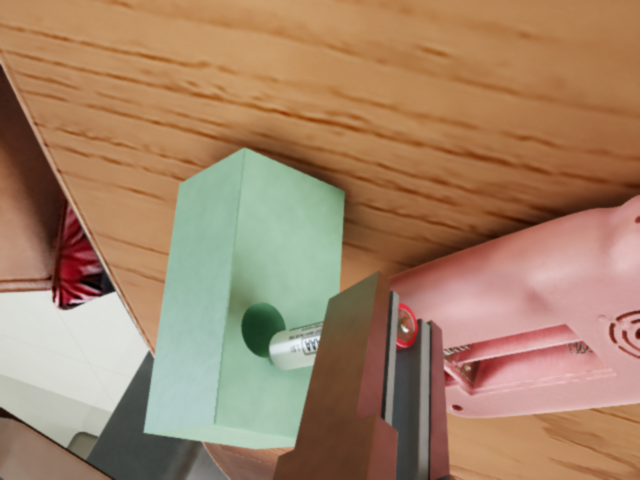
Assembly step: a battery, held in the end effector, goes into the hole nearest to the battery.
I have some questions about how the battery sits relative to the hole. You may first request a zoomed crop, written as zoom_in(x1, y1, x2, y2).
zoom_in(150, 260, 340, 450)
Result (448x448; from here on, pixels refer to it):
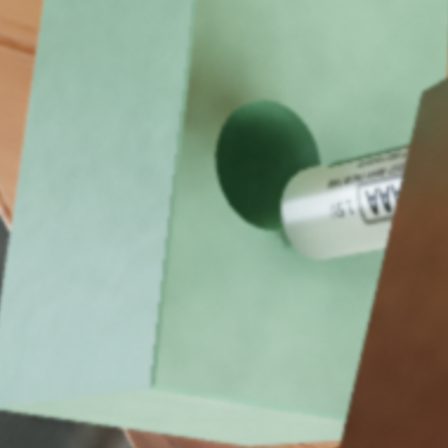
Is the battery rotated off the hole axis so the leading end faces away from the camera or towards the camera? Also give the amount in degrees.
0.3 degrees towards
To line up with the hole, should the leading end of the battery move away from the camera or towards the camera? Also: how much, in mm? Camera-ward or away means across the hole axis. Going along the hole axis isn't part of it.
3.7 mm towards
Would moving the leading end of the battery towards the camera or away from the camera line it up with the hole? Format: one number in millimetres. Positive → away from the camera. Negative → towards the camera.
-3.7
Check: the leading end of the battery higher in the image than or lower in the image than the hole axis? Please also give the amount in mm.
6.5 mm lower
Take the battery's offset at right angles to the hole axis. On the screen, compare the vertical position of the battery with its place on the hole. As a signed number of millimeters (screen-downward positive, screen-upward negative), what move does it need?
-6.5 mm
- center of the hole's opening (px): (269, 164)
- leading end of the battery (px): (314, 214)
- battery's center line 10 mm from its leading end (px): (371, 201)
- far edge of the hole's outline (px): (319, 153)
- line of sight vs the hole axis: 38.2 degrees
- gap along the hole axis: 1.3 mm
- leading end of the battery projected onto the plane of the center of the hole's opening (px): (307, 215)
